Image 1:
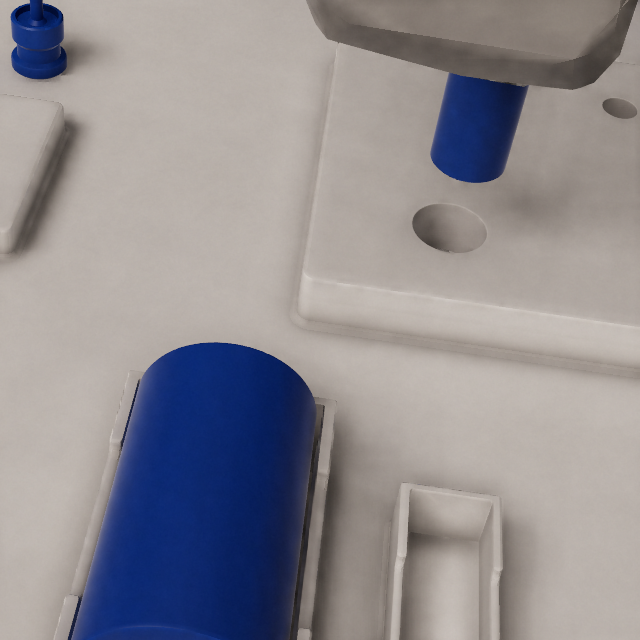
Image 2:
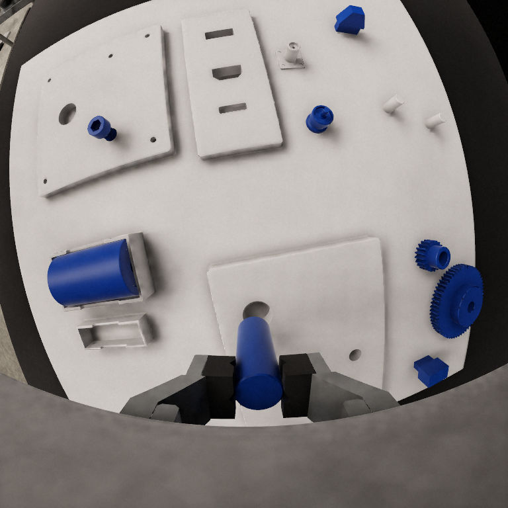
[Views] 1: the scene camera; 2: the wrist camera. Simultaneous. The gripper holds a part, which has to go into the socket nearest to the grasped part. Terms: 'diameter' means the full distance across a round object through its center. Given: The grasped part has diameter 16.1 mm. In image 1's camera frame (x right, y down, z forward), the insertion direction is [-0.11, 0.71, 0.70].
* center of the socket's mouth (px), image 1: (449, 227)
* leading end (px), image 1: (467, 160)
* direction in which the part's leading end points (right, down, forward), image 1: [-0.12, 0.70, 0.70]
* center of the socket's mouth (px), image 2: (257, 315)
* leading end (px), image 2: (253, 331)
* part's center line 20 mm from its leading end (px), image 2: (255, 350)
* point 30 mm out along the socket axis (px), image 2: (260, 338)
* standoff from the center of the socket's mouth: 21.0 mm
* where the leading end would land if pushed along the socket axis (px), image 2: (252, 315)
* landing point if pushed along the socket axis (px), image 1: (448, 235)
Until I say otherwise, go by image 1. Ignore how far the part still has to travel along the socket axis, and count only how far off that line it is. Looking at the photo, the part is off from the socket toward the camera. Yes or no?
Yes
